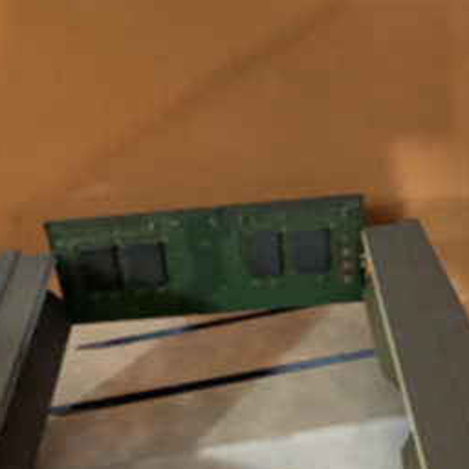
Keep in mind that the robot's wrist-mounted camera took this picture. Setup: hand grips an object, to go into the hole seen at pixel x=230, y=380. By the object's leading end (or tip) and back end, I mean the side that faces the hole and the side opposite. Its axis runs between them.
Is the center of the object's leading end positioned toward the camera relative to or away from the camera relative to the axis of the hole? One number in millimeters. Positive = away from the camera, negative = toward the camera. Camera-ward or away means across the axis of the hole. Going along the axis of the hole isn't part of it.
12.0

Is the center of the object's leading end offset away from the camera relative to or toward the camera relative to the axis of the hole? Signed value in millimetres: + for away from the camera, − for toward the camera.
12.0

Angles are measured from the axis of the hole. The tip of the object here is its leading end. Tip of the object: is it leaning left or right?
Left.

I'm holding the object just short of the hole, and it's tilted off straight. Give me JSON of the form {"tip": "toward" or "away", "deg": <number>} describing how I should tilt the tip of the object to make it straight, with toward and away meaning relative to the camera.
{"tip": "toward", "deg": 16}

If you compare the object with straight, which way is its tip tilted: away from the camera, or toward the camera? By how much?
Away from the camera, 16 degrees
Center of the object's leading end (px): (216, 313)
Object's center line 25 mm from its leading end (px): (203, 222)
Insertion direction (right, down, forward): [0.21, 0.97, 0.12]
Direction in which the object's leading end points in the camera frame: [0.10, 0.92, 0.38]
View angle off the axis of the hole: 61 deg
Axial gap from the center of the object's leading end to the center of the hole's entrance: 10.6 mm
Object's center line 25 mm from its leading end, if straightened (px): (193, 212)
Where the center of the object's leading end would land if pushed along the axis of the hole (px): (226, 354)
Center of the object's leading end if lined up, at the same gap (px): (219, 335)
